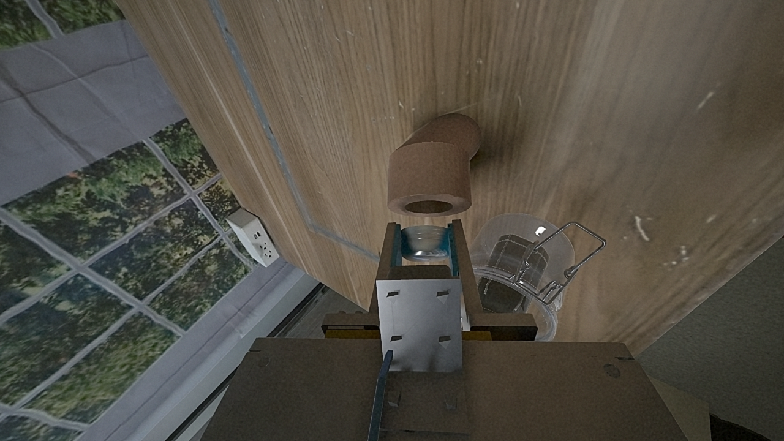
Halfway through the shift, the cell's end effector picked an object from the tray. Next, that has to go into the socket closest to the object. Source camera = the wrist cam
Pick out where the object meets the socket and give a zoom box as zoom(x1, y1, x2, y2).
zoom(370, 170, 470, 270)
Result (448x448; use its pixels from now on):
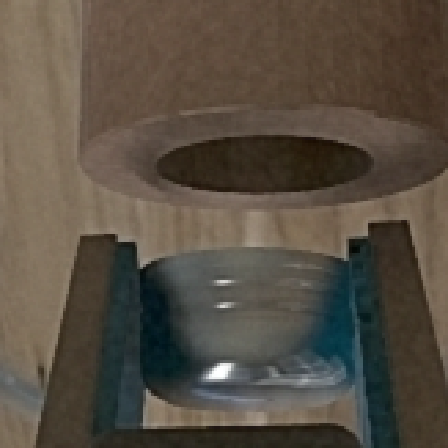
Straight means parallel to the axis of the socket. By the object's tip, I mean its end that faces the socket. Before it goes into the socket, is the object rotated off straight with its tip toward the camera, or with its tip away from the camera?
It's rotated with its tip away from the camera.
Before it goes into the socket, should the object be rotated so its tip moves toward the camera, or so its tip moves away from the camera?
It should be rotated so its tip moves toward the camera.
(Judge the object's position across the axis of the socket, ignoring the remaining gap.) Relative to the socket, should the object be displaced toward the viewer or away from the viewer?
Away from the viewer
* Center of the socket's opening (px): (263, 167)
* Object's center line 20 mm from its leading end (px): (248, 400)
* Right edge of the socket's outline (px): (373, 165)
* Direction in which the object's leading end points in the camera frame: [0.01, -0.97, 0.26]
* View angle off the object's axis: 77°
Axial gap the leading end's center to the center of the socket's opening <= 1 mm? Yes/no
No
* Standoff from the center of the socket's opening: 18.3 mm
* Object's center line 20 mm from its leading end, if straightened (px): (247, 401)
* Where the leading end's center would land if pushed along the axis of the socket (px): (244, 161)
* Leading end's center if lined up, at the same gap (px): (264, 277)
